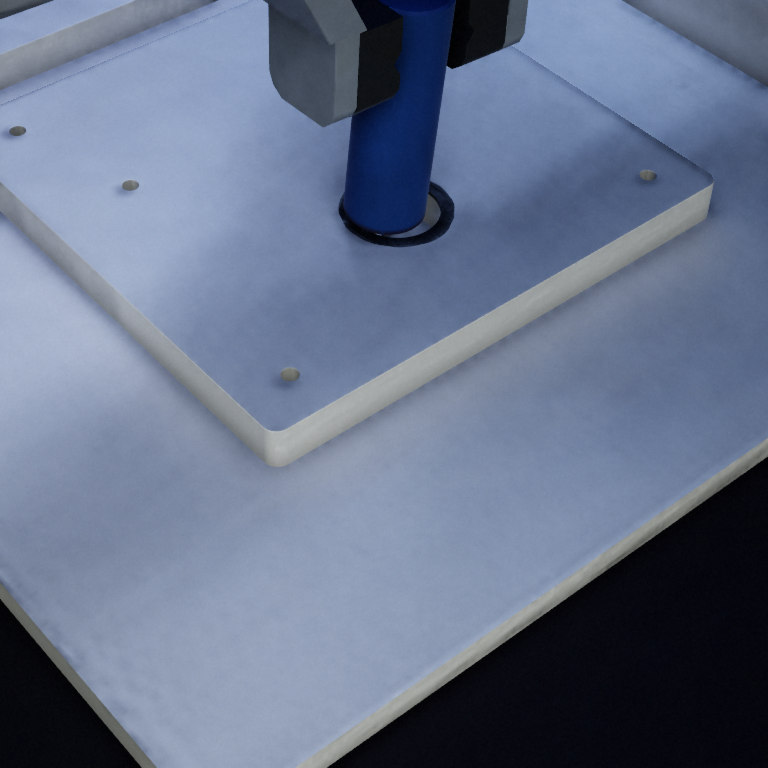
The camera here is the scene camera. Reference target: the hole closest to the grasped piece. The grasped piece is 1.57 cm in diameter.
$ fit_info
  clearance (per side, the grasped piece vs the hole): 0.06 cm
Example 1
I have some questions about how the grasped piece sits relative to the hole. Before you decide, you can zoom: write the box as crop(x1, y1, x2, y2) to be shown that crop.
crop(130, 0, 570, 440)
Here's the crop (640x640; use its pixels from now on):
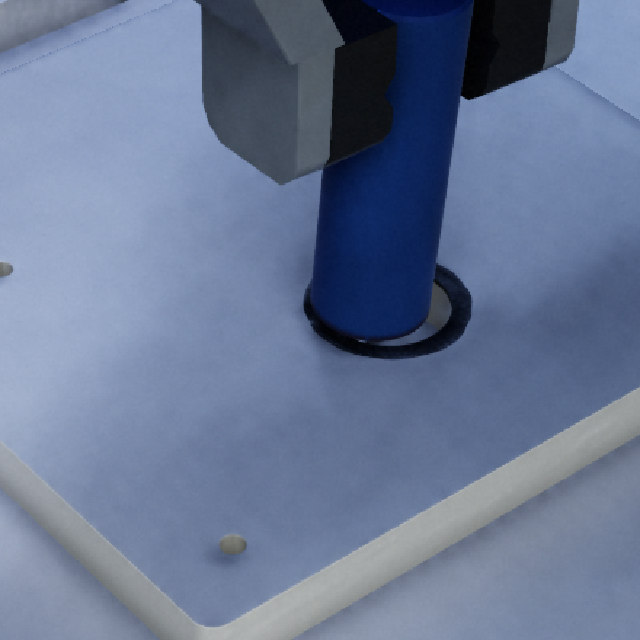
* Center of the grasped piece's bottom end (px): (369, 304)
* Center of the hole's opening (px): (387, 304)
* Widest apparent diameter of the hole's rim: 128 px
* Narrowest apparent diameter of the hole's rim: 81 px
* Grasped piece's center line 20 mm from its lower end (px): (384, 181)
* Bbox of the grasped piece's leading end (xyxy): [310, 265, 429, 344]
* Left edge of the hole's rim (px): (322, 302)
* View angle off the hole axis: 51°
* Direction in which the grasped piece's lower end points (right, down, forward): [-0.09, 0.68, 0.72]
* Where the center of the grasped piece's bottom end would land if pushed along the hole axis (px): (369, 325)

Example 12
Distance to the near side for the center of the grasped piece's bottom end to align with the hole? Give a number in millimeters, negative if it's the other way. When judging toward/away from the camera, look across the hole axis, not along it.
-4.5

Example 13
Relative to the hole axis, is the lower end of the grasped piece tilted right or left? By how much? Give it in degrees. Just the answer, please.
Left, 4°

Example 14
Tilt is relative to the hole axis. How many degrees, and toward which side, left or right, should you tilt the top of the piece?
4 degrees, left

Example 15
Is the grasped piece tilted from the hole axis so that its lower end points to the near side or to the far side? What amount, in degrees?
Far side, 2°
